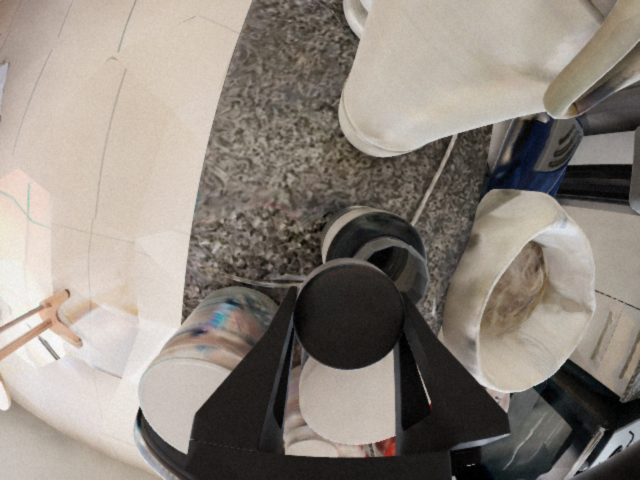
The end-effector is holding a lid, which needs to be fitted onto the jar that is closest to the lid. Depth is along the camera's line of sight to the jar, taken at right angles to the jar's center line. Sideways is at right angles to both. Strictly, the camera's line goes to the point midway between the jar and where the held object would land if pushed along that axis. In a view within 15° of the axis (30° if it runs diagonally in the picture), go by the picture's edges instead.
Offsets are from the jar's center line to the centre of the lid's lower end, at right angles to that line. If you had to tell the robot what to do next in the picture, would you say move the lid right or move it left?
I'd say move it right.
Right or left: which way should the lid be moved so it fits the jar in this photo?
right
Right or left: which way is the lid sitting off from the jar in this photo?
left
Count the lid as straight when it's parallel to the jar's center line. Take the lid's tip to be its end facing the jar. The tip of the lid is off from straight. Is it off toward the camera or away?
away
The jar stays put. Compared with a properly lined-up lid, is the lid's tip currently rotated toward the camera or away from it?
The tip is rotated 6° away from the camera.
